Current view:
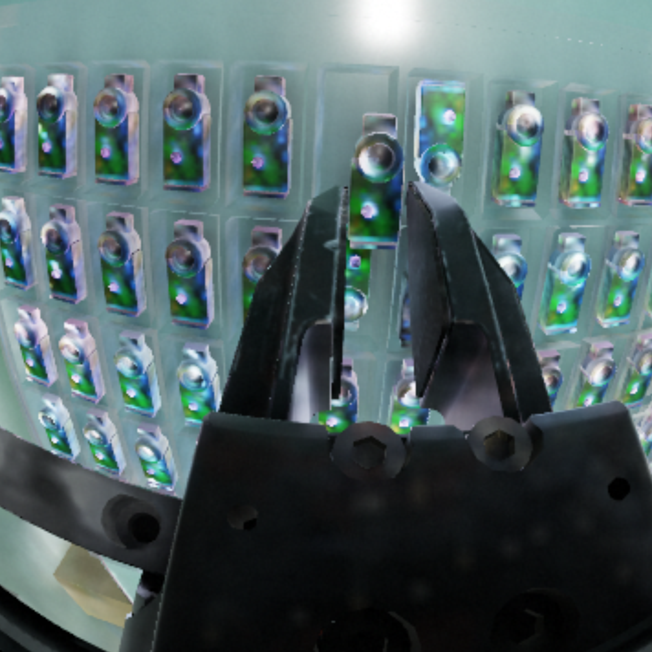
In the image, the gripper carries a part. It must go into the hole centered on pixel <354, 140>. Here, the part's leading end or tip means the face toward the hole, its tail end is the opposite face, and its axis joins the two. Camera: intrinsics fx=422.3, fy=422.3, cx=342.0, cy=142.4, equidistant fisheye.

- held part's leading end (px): (375,177)
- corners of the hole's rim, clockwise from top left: (318,62), (399,66), (390,217), (310,214)
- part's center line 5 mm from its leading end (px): (376,182)
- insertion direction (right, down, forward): [0.00, -0.07, 1.00]
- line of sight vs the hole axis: 3.9°
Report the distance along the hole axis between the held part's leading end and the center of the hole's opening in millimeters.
Unclear when looking along the axis: probably 0 to 8 mm. A look from the side would settle it.
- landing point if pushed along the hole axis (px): (374,174)
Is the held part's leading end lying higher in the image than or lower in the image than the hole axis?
lower
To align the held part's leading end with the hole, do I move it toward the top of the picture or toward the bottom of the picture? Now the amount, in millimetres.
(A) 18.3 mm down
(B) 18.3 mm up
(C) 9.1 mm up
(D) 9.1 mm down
C
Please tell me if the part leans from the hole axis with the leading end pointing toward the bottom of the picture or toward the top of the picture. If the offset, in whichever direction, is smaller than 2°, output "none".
up
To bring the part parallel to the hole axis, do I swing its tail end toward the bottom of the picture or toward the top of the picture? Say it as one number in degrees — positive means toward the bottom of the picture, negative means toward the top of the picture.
-4.6
